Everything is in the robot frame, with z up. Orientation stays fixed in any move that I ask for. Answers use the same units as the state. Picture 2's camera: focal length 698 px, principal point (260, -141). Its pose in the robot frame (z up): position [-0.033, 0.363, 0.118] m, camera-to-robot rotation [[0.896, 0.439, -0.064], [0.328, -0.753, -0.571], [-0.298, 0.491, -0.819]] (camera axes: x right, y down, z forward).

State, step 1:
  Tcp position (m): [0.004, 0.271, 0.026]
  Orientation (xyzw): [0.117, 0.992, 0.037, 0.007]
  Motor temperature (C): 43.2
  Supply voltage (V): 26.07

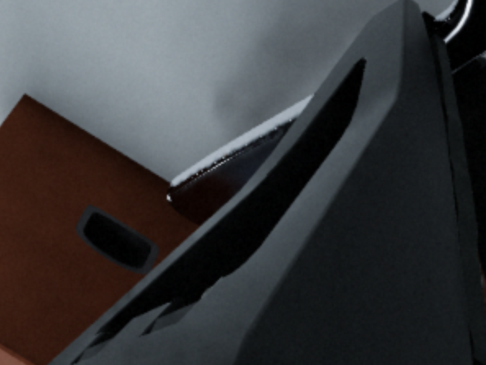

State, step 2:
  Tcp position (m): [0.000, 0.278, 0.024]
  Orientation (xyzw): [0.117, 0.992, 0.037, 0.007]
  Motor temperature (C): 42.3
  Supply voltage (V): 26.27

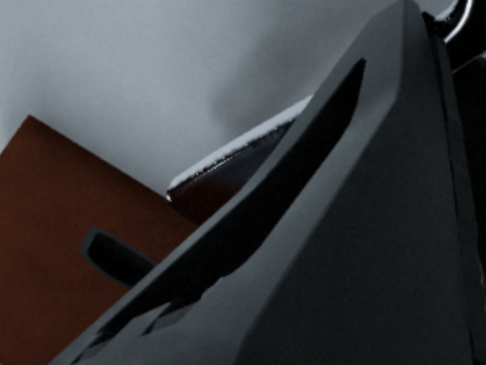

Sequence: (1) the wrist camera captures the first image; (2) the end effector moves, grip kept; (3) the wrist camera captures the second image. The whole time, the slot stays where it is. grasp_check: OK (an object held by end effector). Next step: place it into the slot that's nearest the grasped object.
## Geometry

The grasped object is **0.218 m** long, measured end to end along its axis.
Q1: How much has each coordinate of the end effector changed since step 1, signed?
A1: [-0.004, 0.007, -0.002]
